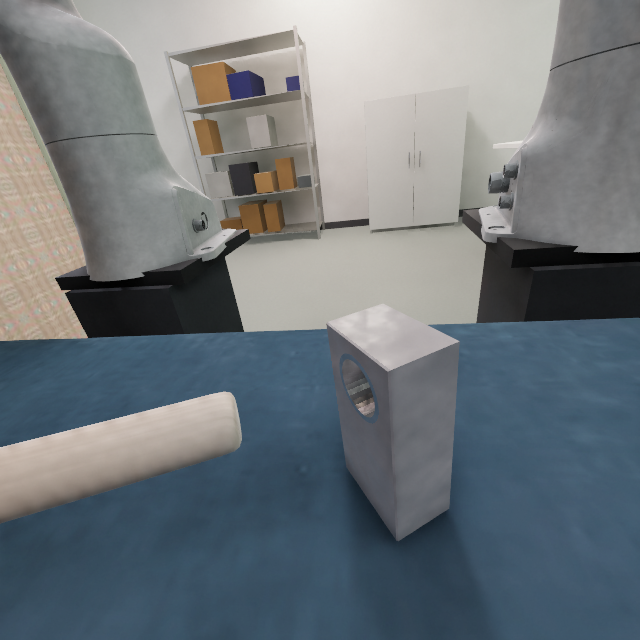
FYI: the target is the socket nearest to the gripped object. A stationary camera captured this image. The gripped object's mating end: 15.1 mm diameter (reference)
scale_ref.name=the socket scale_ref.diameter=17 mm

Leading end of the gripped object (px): [238, 418]
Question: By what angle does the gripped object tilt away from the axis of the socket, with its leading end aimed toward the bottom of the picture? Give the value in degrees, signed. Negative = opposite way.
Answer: 8
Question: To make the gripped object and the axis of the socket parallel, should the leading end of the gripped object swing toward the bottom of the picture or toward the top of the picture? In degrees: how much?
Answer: 8 degrees up
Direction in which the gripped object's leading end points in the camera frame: [0.95, -0.19, 0.24]
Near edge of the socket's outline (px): [369, 384]
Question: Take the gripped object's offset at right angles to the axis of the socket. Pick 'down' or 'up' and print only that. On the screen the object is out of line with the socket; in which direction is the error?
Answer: up
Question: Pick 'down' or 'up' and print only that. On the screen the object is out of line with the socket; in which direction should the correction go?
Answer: down
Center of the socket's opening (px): [357, 388]
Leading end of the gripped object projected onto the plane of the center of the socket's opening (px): [350, 373]
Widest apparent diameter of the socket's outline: 63 px
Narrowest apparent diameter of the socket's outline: 22 px
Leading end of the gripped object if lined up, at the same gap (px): [243, 436]
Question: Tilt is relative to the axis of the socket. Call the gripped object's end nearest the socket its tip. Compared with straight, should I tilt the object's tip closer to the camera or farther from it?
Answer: Farther from the camera.
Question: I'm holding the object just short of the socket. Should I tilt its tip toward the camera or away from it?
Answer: Away from the camera.
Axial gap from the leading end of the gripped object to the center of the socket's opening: 32 mm
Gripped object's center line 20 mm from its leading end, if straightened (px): [151, 453]
